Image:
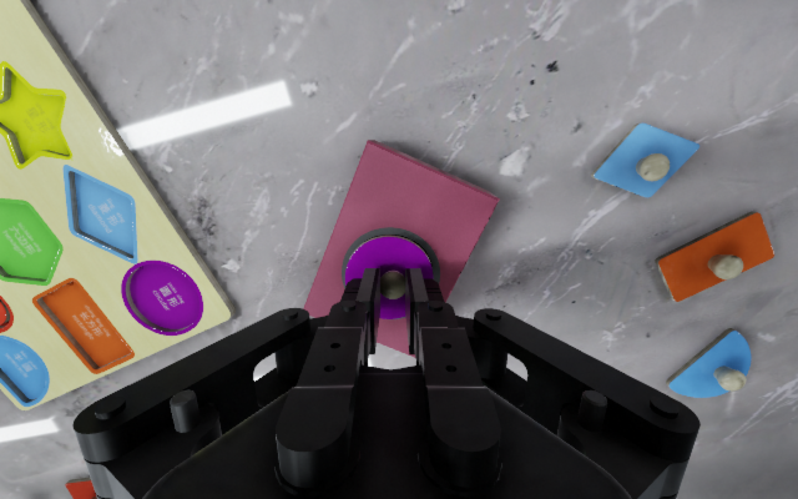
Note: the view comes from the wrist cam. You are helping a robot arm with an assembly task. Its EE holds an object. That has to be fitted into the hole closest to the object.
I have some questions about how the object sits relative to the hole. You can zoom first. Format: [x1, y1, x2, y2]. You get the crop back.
[320, 190, 470, 340]
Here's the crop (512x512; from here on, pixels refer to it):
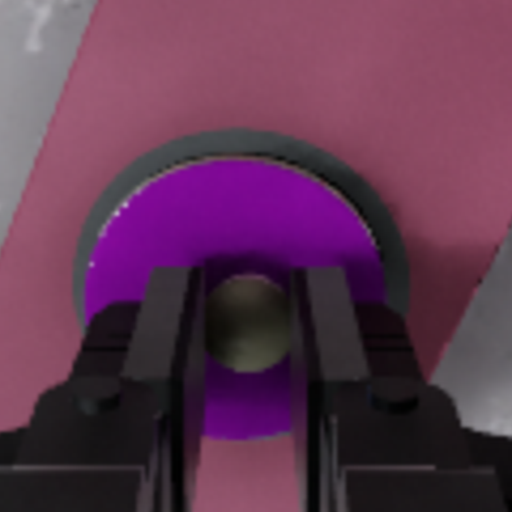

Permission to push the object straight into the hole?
Not yet. Swing the object's back end 2.9 degrees left, pivoting on its leading end. Shift the object 1.2 mm away from the camera. Then slide it straight in.
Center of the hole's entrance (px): (240, 290)
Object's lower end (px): (235, 296)
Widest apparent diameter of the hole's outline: 292 px
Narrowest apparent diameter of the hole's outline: 268 px
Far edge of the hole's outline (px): (215, 419)
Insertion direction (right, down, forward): [0.05, -0.30, 0.95]
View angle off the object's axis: 21.2 degrees
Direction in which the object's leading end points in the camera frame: [-0.01, -0.29, 0.96]
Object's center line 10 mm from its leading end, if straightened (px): (230, 323)
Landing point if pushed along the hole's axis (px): (238, 282)
